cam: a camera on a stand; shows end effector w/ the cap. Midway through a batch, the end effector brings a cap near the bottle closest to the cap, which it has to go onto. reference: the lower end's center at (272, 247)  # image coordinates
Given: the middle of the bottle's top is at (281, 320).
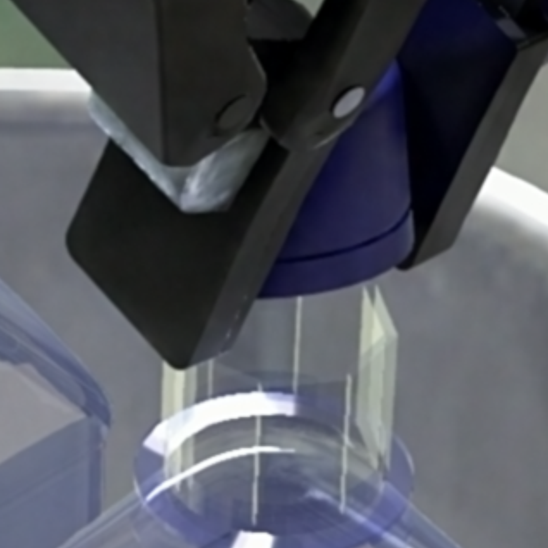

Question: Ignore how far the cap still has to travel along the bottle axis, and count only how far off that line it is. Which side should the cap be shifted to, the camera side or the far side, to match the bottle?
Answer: The camera side, 5.3 mm.

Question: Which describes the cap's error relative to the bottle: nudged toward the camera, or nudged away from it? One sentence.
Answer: It's nudged away from the camera.

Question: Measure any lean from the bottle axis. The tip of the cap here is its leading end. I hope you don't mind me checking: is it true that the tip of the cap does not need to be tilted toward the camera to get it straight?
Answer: Yes

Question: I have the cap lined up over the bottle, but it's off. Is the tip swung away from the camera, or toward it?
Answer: Toward the camera.

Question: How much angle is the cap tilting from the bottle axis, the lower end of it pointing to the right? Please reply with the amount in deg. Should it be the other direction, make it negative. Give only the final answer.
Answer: +6

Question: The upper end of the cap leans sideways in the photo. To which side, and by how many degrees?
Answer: Left, 6°
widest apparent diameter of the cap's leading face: 281 px
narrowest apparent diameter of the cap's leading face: 100 px
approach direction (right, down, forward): [-0.04, 0.82, 0.58]
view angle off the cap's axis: 69°
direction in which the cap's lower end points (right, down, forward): [0.05, 0.93, 0.36]
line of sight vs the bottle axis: 54°
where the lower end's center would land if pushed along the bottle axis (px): (270, 292)
